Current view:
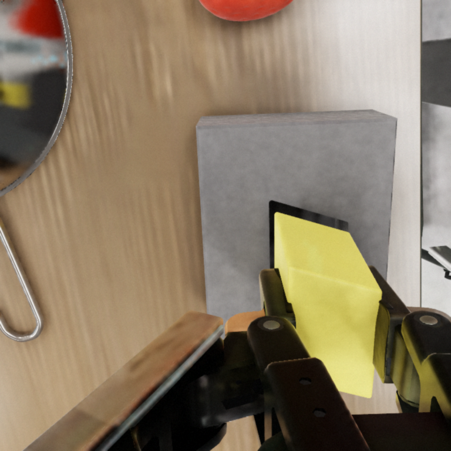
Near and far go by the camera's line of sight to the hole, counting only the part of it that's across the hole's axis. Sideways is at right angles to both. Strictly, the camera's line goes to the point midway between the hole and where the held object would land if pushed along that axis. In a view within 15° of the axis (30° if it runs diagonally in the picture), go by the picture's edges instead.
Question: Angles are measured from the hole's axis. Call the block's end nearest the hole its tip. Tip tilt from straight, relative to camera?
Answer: 5° toward the camera.

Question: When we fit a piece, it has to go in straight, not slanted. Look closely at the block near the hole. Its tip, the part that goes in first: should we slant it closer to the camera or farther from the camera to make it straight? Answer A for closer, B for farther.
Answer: B
